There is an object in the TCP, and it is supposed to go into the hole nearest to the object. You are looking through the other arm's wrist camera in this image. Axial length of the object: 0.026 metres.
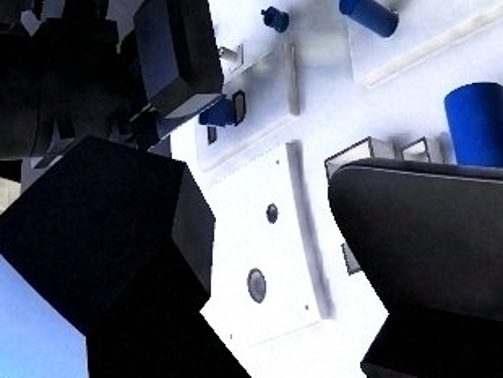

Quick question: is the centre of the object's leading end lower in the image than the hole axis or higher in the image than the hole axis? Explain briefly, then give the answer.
Leading end at (230, 112), hole at (239, 106)
Gap along the axis ≈ 4.6 mm
Pushed straight in, it lands at (235, 114)
Its miss has a component of 8.4 px down in the image
Scale that way ≈ 1.48 px/mm
Offset = 8.4 / 1.48 = 5.7 mm
Answer: lower
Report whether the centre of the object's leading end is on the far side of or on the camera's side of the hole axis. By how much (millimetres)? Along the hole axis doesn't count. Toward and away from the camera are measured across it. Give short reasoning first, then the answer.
Leading end at (230, 112), hole at (239, 106)
Gap along the axis ≈ 4.6 mm
Pushed straight in, it lands at (235, 114)
Its miss has a component of 1.8 px away from the camera
Scale that way ≈ 0.77 px/mm
Offset = 1.8 / 0.77 = 2.3 mm
Answer: far side, 2.3 mm
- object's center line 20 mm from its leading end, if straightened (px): (209, 105)
